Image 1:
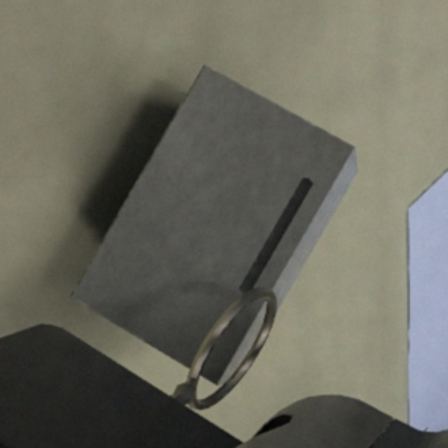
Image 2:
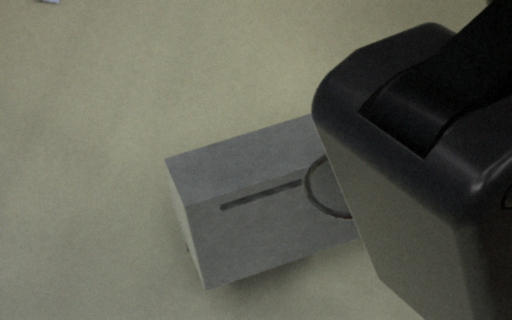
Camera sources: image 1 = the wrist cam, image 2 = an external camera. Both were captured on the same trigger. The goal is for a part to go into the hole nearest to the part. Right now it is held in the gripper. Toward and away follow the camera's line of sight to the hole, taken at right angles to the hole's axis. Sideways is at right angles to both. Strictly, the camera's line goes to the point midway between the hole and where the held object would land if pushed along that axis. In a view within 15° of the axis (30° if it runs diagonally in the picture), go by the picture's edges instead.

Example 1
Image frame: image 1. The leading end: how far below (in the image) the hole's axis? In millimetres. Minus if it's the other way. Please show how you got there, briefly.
Leading end at (266, 332), hole at (275, 236)
Gap along the axis ≈ 2.7 mm
Pushed straight in, it lands at (268, 332)
Its miss has a component of 96.0 px toward the bottom of the picture
Scale that way ≈ 5.02 px/mm
Offset = 96.0 / 5.02 = 19.1 mm
=> 19.1
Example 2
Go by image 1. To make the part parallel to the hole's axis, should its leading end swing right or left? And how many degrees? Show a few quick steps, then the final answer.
Leading end at (266, 332)
30 mm back along its center line: (180, 375)
If it were straight, that would be at (241, 331)
The difference has a component of 64.7 px left
At about 6.11 px/mm, that's 64.7 / 6.11 = 10.6 mm
Its rear end leans asin(10.6 / 30) = 21° that way, so its leading end points right
=> 21° left
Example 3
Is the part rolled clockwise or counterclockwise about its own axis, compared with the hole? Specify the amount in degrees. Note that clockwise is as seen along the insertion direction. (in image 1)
1° counterclockwise
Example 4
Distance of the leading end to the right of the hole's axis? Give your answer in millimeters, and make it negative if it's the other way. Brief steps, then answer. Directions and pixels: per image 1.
Leading end at (266, 332), hole at (275, 236)
Gap along the axis ≈ 2.7 mm
Pushed straight in, it lands at (268, 332)
Its miss has a component of 7.8 px left
Scale that way ≈ 5.0 px/mm
Offset = 7.8 / 5.0 = 1.6 mm
=> -1.6
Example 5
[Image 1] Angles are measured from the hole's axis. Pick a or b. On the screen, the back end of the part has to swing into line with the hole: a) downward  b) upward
b
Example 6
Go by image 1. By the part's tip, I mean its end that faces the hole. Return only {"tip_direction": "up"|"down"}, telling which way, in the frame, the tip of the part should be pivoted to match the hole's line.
{"tip_direction": "down"}
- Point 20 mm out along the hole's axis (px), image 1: (262, 222)
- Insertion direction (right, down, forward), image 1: [0.11, 0.06, 0.99]
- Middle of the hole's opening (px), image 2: (262, 194)
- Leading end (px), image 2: (316, 160)
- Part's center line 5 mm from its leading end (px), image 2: (328, 169)
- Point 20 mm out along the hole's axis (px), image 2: (285, 235)
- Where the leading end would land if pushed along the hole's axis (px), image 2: (313, 155)
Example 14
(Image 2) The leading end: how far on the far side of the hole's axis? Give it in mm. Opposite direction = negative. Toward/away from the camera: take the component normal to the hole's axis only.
-2.2
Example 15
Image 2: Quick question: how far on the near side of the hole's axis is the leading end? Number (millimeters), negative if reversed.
2.2
